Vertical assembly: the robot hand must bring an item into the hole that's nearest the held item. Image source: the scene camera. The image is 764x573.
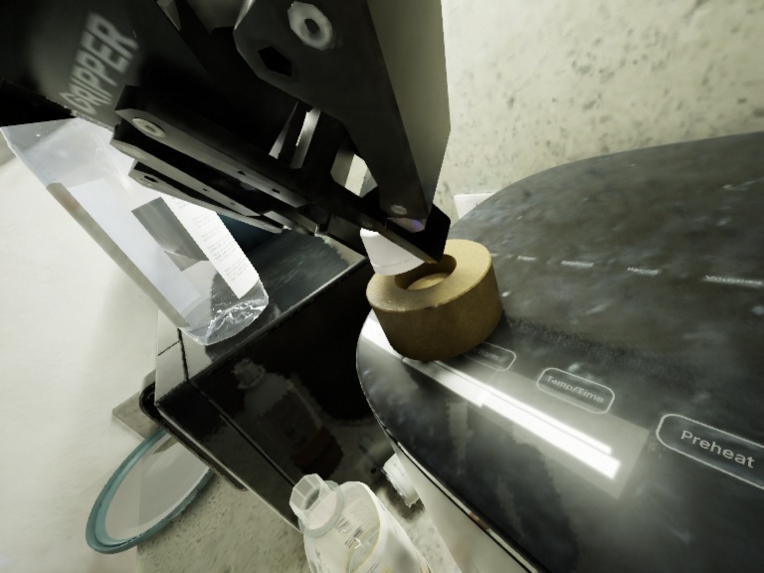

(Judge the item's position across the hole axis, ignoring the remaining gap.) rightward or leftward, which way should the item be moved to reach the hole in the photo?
rightward
